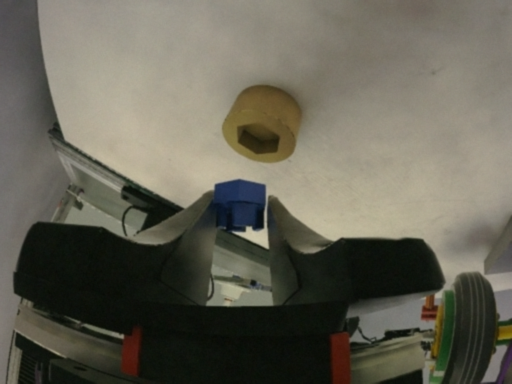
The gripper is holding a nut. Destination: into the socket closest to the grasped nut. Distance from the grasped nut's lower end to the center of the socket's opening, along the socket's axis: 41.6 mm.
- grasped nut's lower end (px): (240, 188)
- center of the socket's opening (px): (257, 139)
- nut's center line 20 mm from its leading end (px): (239, 222)
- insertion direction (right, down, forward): [0.27, -0.84, 0.46]
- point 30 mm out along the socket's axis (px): (244, 174)
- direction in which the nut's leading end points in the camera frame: [0.01, -0.95, 0.31]
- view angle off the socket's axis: 50°
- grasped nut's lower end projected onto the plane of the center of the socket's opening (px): (259, 137)
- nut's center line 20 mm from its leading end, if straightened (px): (230, 218)
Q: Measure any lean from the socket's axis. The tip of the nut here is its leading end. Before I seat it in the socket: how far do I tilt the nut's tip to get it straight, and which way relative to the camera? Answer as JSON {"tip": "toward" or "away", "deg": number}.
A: {"tip": "away", "deg": 7}
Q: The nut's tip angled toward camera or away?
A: toward
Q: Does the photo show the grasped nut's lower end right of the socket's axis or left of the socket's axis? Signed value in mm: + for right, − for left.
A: 0.7
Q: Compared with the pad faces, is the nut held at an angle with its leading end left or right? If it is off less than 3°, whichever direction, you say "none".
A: none
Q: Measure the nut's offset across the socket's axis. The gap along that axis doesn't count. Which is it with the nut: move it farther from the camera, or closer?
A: Move it farther from the camera, 2.4 mm.
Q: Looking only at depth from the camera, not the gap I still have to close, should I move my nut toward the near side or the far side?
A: Toward the far side.
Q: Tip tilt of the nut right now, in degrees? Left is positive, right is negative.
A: +17°
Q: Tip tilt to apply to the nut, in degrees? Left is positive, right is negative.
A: -17°
